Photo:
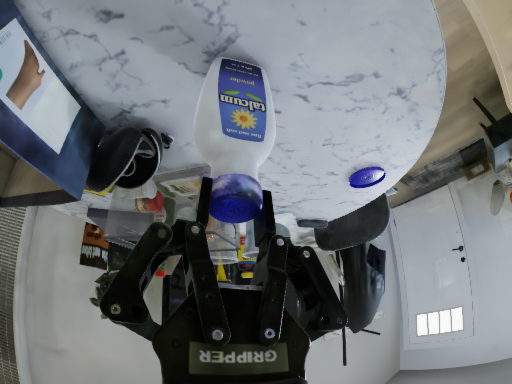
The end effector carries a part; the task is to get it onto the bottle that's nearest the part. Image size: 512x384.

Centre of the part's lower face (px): [234, 191]
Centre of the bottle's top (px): [234, 185]
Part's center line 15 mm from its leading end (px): [234, 208]
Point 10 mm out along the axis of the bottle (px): [234, 197]
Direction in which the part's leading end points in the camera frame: [-0.04, -0.78, 0.62]
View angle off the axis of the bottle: 63 degrees
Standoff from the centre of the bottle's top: 6.8 mm
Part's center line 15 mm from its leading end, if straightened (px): [234, 211]
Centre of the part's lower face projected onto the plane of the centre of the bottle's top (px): [234, 183]
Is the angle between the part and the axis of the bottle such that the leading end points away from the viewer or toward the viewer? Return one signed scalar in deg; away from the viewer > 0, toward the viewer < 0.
14
